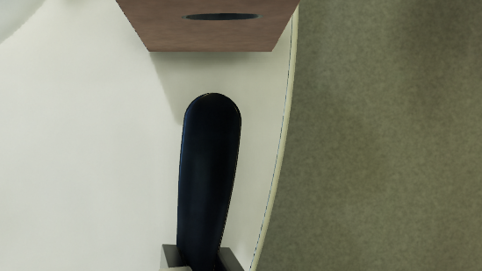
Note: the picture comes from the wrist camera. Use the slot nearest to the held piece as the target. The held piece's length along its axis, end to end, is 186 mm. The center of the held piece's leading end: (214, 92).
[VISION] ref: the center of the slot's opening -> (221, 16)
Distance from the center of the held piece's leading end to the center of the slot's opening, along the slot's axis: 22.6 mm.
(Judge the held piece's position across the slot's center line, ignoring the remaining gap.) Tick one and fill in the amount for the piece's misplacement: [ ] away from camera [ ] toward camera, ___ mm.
Away from camera, 10.6 mm
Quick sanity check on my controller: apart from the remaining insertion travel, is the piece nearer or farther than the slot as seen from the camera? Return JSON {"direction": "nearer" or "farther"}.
{"direction": "farther"}
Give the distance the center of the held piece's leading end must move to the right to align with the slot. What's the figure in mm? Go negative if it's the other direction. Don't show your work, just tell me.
0.8
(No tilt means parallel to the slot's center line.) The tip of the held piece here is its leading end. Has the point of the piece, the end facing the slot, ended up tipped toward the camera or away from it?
Toward the camera
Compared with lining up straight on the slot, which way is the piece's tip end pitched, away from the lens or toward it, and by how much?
Toward the lens, 9°
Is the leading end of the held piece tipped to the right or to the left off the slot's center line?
right
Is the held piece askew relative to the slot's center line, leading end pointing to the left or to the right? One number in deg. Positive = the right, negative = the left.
3
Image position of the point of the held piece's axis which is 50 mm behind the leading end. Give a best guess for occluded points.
(200, 229)
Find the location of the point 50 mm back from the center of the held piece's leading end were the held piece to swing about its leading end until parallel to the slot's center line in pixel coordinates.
(206, 235)
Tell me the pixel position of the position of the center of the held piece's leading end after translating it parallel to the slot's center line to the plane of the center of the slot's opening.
(218, 26)
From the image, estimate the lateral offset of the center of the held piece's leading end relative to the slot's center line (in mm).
10.6 mm
